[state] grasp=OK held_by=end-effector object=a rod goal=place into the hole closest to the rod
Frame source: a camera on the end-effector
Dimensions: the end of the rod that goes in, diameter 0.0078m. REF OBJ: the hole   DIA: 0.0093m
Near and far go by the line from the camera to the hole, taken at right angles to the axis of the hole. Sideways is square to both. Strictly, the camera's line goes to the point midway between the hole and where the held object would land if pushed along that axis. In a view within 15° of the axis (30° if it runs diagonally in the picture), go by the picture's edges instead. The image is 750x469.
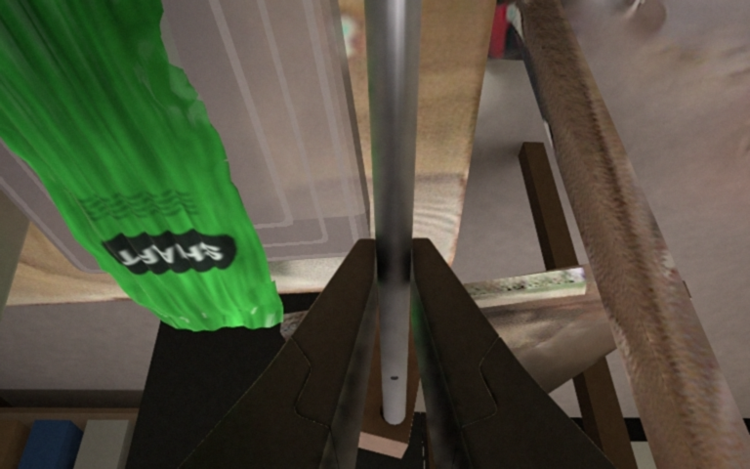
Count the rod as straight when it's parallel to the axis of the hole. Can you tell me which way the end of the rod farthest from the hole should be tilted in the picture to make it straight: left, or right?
Right
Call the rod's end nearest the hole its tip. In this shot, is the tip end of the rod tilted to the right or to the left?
It's tilted to the right.
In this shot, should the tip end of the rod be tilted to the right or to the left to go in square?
It should be tilted to the left.
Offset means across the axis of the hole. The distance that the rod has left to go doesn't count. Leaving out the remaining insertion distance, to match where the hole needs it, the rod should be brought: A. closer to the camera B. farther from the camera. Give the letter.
B
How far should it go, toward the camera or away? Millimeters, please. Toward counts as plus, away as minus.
-4.0 mm
